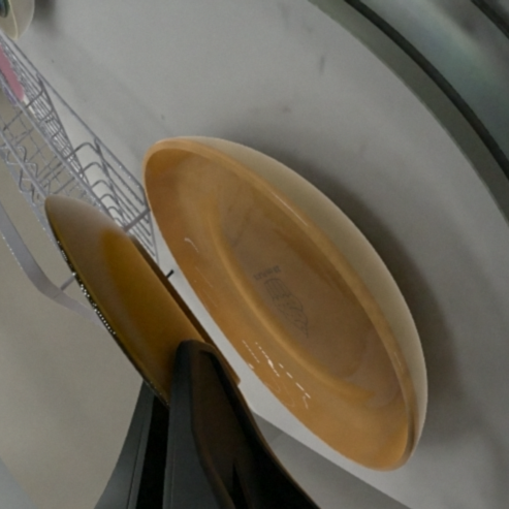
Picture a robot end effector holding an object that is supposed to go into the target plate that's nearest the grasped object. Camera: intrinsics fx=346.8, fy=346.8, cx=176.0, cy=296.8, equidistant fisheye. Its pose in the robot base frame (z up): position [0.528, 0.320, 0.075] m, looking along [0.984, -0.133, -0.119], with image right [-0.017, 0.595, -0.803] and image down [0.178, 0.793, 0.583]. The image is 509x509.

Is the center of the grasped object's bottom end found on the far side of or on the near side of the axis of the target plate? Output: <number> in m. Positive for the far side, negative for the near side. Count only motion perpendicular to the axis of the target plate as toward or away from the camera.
-0.015
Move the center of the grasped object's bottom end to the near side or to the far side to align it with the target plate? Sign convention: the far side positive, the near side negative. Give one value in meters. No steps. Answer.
0.015
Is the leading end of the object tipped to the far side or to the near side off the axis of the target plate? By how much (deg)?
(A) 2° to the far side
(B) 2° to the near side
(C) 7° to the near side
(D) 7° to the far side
C
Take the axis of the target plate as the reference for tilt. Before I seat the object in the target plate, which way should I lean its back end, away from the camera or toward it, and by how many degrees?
Toward the camera, by 7 degrees.
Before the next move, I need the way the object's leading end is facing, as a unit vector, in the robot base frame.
[-0.11, 0.01, -0.99]
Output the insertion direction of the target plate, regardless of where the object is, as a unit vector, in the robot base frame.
[0.00, 0.00, -1.00]
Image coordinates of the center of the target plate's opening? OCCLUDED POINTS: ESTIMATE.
(255, 323)
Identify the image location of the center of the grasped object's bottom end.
(187, 307)
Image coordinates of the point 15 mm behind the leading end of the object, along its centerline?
(160, 326)
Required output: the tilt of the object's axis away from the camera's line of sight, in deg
89
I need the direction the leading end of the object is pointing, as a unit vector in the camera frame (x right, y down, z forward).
[0.81, -0.59, 0.00]
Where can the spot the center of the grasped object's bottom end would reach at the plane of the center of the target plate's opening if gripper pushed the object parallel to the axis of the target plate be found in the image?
(229, 276)
